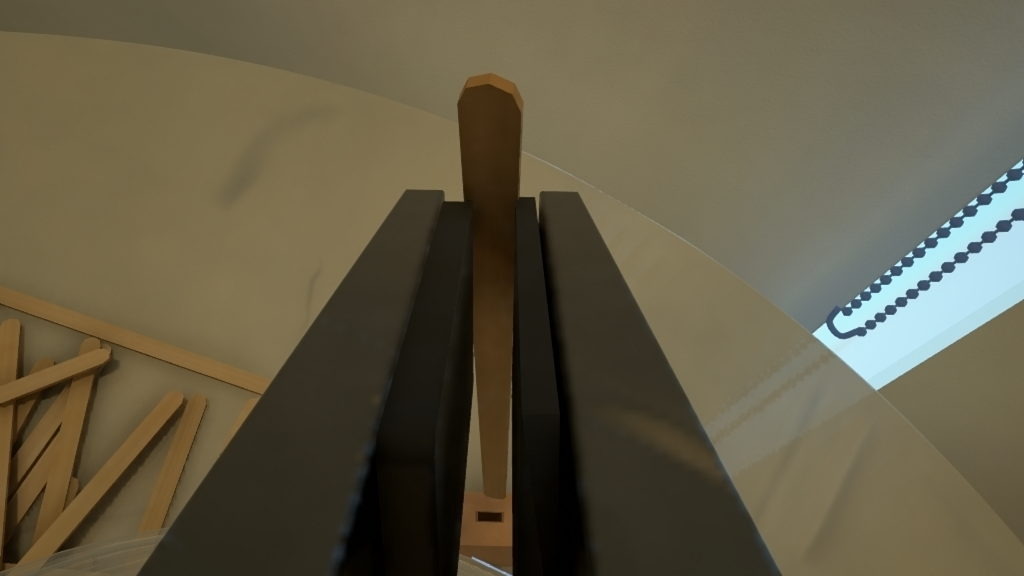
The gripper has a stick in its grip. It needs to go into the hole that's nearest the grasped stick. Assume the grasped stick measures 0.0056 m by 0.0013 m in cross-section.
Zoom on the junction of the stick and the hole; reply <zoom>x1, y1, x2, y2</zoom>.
<zoom>430, 420, 570, 560</zoom>
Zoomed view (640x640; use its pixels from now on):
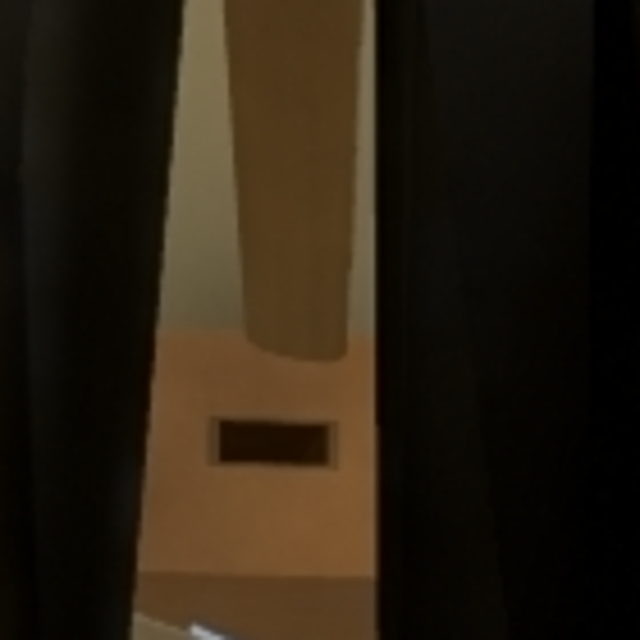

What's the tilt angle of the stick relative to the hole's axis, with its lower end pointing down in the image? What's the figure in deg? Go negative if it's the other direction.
-1

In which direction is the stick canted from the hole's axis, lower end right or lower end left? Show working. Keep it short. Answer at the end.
Lower end at (298, 348)
50 mm back along its center line: (294, 49)
If it were straight, that would be at (525, 31)
The difference has a component of 226.3 px left
At about 23.15 px/mm, that's 226.3 / 23.15 = 9.8 mm
Its top leans asin(9.8 / 50) = 11° that way, so its lower end points right
So: Right

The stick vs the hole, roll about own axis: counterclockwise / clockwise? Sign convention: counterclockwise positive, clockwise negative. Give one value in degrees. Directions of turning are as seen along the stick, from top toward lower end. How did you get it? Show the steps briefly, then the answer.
Across its lower end, its midline runs from (258, 341) to (338, 355)
Matched to the hole, that would run from (257, 349) to (338, 348)
So it's rolled about 11° clockwise
So: -11
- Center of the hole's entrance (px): (273, 443)
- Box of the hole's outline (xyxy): [219, 420, 328, 465]
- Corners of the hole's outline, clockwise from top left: (219, 420), (327, 424), (328, 465), (219, 462)
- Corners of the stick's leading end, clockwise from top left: (260, 330), (340, 344), (336, 367), (256, 353)
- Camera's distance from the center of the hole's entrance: 20.5 cm
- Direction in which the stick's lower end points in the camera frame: [-0.02, 0.51, 0.86]
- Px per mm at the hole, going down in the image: 16.7
